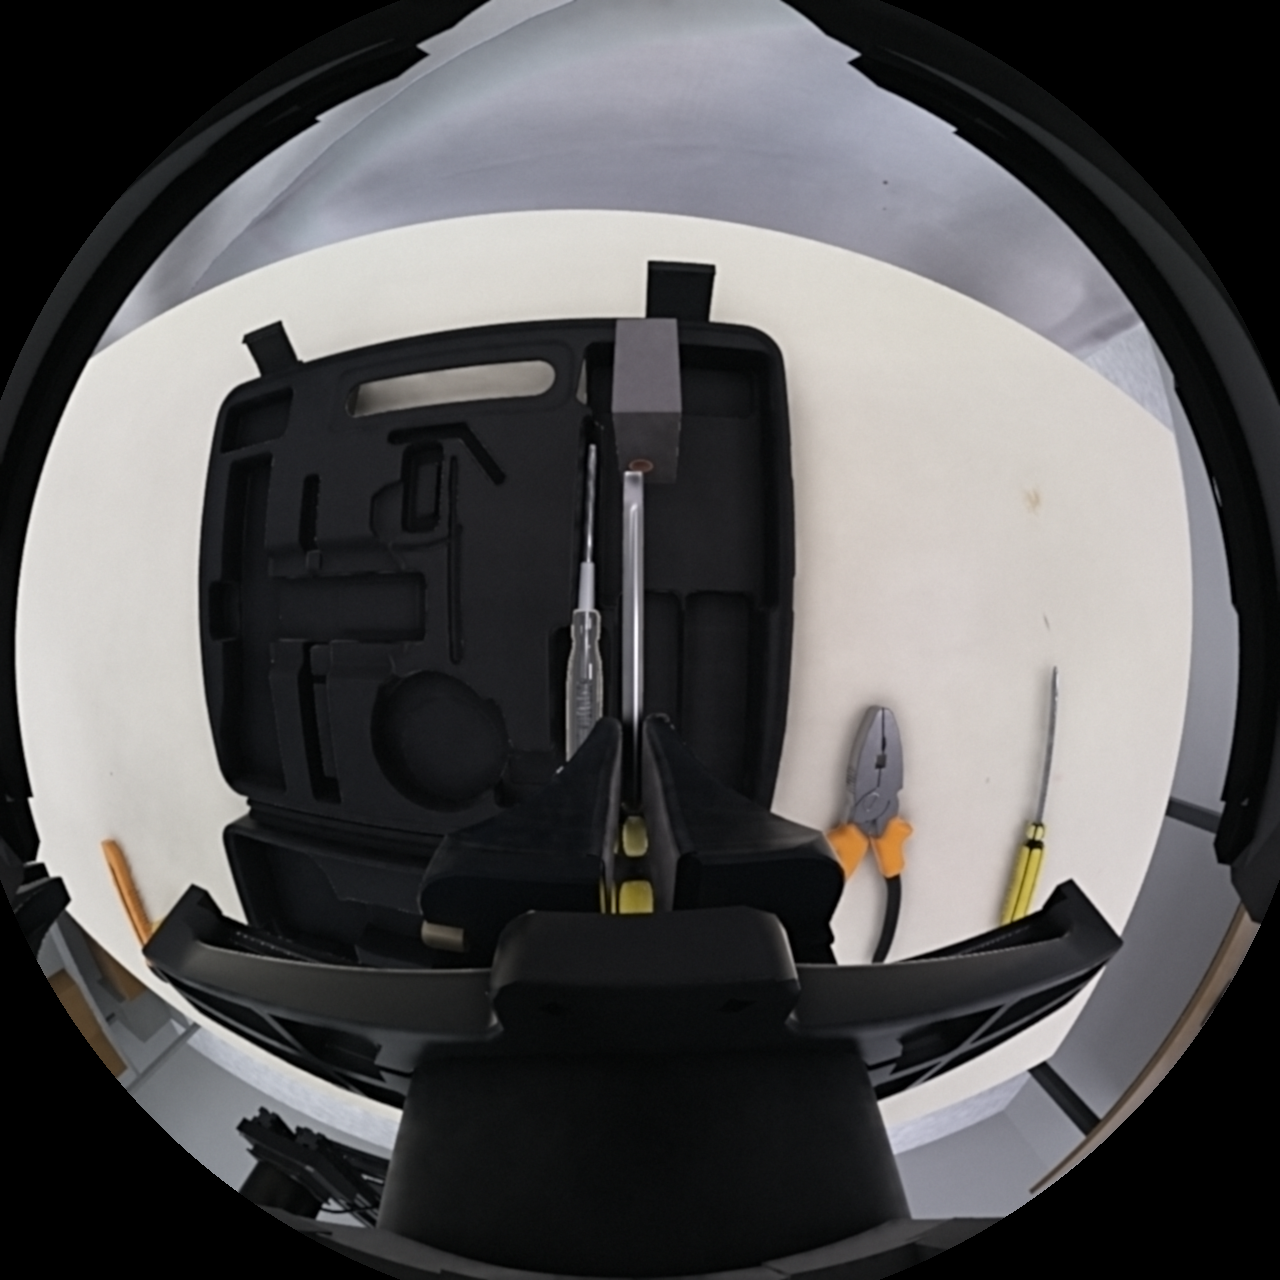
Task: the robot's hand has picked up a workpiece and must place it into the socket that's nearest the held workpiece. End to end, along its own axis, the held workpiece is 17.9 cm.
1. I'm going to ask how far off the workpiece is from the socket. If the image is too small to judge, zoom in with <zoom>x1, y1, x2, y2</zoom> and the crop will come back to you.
<zoom>560, 400, 710, 550</zoom>
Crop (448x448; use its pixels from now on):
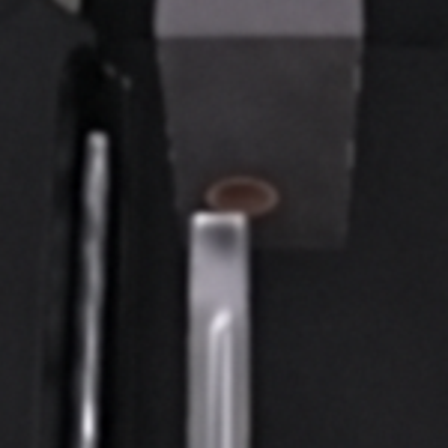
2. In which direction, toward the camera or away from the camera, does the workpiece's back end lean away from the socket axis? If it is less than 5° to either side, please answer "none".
Away
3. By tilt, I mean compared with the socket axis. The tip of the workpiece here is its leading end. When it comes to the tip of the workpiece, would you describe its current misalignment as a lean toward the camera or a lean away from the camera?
Toward
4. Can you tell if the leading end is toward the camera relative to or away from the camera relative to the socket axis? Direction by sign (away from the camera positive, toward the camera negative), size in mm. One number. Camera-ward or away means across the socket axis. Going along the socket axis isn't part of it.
-3.6
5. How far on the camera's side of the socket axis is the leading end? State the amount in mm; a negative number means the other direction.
3.6
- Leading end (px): (219, 217)
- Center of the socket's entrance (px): (242, 197)
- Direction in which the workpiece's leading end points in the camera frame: [0.00, -1.00, 0.03]
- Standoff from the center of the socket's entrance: 4.6 mm
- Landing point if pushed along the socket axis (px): (220, 176)
